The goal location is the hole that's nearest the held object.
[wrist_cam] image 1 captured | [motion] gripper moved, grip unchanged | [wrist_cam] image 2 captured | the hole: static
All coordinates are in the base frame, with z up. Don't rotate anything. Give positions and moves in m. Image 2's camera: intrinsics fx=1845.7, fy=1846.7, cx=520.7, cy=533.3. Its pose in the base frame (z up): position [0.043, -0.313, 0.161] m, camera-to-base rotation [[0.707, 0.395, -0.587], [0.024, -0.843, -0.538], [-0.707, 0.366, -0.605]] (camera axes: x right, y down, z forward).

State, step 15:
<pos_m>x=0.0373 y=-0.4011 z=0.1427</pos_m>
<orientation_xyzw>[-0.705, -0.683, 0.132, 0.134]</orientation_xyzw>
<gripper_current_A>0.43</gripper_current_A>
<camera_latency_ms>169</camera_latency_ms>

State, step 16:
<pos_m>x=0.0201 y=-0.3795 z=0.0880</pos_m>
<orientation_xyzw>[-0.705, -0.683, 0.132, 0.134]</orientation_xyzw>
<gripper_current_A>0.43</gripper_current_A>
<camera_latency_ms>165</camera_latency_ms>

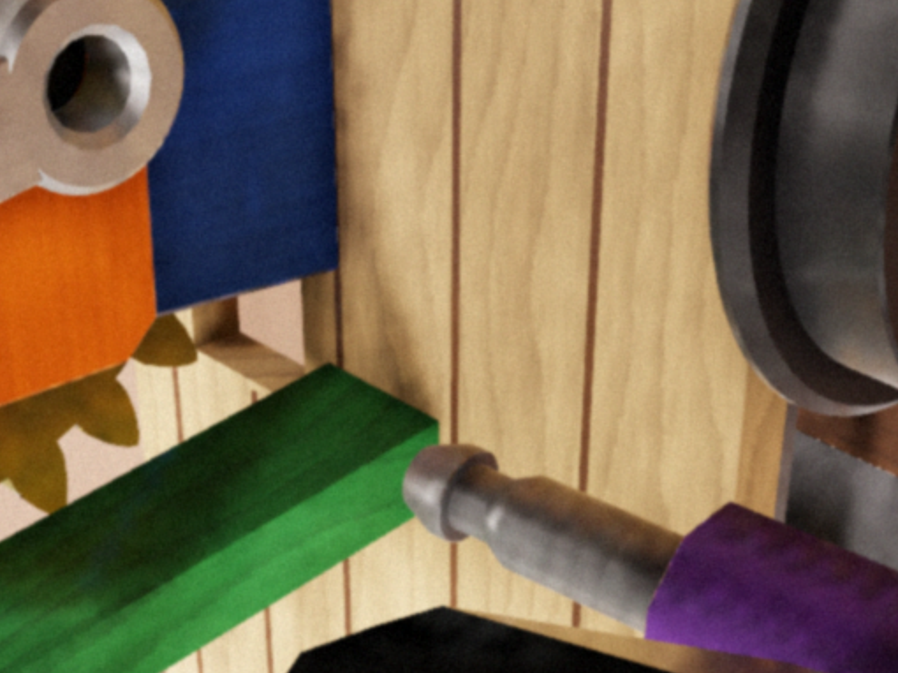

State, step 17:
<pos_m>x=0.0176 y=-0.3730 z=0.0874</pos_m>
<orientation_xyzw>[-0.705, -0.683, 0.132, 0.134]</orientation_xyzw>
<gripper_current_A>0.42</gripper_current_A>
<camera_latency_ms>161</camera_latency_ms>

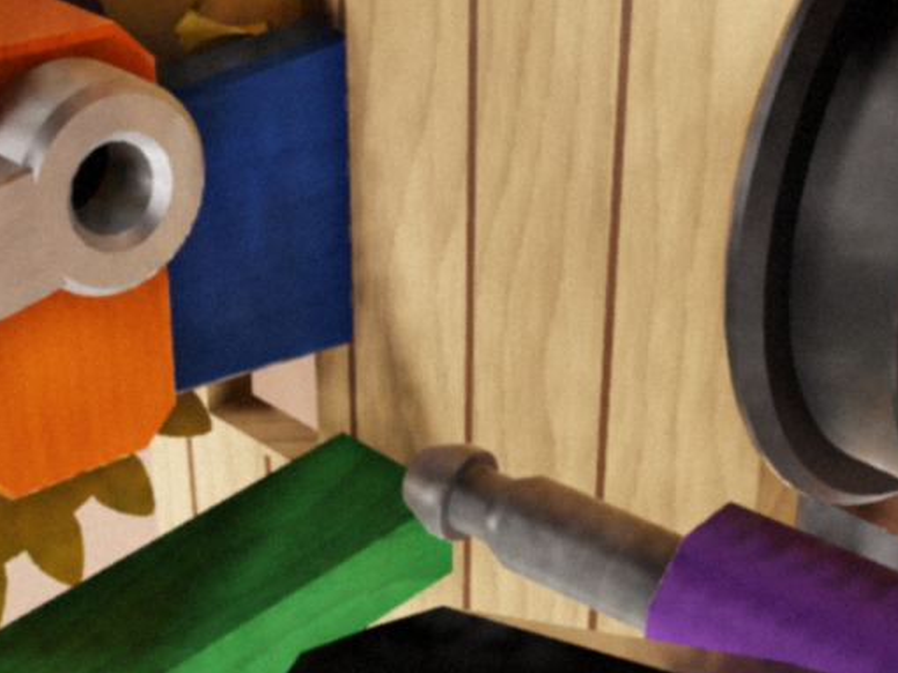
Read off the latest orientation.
[-0.705, -0.683, 0.132, 0.134]
